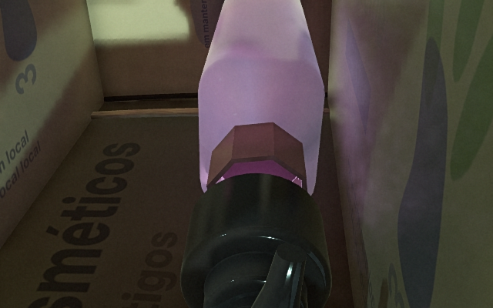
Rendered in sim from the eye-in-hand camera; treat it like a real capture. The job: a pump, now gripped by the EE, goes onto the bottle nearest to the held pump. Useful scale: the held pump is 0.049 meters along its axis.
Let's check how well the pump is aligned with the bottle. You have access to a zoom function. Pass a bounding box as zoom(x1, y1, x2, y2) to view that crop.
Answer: zoom(130, 70, 360, 300)
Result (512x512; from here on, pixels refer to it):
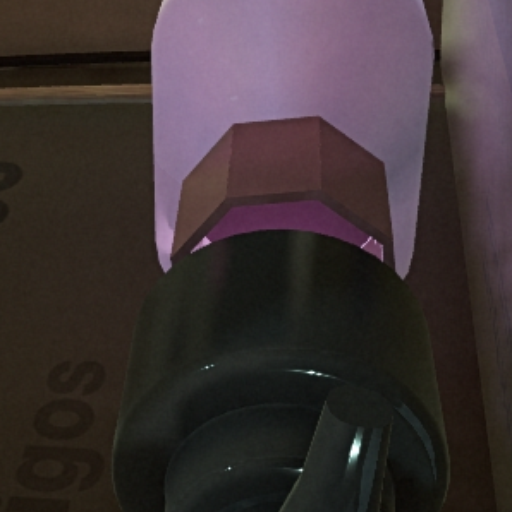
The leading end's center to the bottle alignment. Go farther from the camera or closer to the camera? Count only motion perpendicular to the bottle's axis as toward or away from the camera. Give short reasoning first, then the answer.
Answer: Leading end at x=280, y=354, bottle at x=285, y=288
Gap along the axis ≈ 11.1 mm
Pushed straight on, it lands at x=281, y=299
Its miss has a component of 11.1 px farther from the camera
Scale that way ≈ 6.46 px/mm
Offset = 11.1 / 6.46 = 1.7 mm
=> Closer
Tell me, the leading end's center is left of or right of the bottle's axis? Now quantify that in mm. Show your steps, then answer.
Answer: Leading end at x=280, y=354, bottle at x=285, y=288
Gap along the axis ≈ 11.1 mm
Pushed straight on, it lands at x=281, y=299
Its miss has a component of 3.5 px left
Scale that way ≈ 7.95 px/mm
Offset = 3.5 / 7.95 = 0.4 mm
=> Left, 0.4 mm
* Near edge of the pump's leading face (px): x=282, y=228
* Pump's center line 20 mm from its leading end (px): x=280, y=473
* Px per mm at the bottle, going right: 8.0
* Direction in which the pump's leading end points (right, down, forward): [0.02, -0.51, 0.86]
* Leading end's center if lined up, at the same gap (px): x=284, y=342
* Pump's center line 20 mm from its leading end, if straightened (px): x=279, y=473
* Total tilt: 0°
